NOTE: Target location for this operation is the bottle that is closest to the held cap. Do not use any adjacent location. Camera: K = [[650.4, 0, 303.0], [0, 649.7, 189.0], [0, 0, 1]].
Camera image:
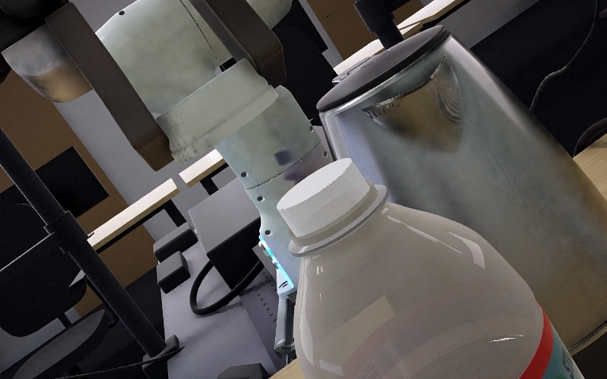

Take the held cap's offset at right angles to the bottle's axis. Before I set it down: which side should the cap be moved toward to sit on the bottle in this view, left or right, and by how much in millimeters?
Right, 10 millimeters
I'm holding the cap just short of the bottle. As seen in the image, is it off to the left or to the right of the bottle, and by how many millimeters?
To the left, 10 mm
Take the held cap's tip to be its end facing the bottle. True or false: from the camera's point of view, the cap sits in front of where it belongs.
True
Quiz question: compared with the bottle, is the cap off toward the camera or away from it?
Toward it
